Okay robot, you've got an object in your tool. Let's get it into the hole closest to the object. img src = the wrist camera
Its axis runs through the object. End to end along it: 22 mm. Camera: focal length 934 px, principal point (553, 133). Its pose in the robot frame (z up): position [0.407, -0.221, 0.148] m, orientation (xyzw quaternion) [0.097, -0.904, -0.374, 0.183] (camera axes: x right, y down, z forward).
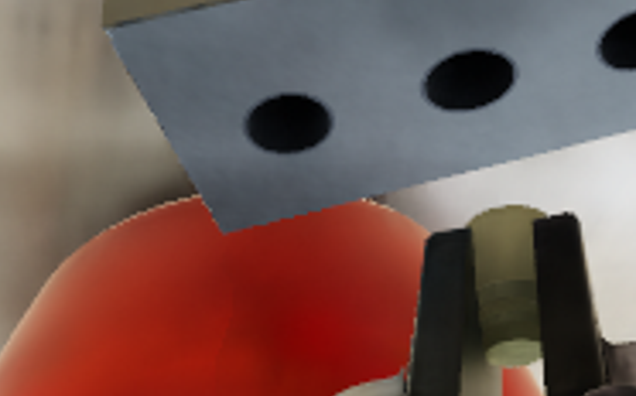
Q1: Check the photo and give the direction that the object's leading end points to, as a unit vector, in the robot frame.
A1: [-0.18, -0.04, -0.98]
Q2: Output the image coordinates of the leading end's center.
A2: (508, 226)
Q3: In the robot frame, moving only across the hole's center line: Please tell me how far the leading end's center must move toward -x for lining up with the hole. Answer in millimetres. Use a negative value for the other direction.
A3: -0.9
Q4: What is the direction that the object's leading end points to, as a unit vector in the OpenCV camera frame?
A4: [-0.08, -0.72, 0.69]
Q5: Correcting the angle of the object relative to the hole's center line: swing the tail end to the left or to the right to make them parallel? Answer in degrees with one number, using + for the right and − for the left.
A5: +10.0
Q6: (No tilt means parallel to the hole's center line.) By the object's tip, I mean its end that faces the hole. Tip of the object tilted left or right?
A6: Right
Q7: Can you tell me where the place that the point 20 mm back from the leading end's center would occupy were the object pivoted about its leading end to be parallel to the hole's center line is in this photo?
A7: (542, 340)
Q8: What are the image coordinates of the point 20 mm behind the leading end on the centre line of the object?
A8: (516, 342)
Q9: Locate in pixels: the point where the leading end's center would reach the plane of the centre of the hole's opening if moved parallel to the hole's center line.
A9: (470, 94)
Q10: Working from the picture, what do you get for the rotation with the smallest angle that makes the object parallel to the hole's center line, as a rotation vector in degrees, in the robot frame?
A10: [2, -10, 0]
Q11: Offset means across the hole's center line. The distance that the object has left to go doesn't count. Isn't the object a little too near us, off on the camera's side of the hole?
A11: No
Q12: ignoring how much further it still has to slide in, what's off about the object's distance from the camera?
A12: it's too far
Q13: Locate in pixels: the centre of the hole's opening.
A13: (469, 81)
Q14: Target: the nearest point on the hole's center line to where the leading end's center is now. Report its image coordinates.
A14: (509, 213)
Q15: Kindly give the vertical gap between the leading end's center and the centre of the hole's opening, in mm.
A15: 29.1 mm
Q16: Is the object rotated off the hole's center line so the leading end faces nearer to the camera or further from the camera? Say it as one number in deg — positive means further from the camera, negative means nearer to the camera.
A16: +2.7
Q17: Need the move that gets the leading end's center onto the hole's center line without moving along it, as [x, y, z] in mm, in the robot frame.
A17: [0.9, -3.1, 0.0]
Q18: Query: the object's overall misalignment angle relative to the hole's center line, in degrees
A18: 10.3°
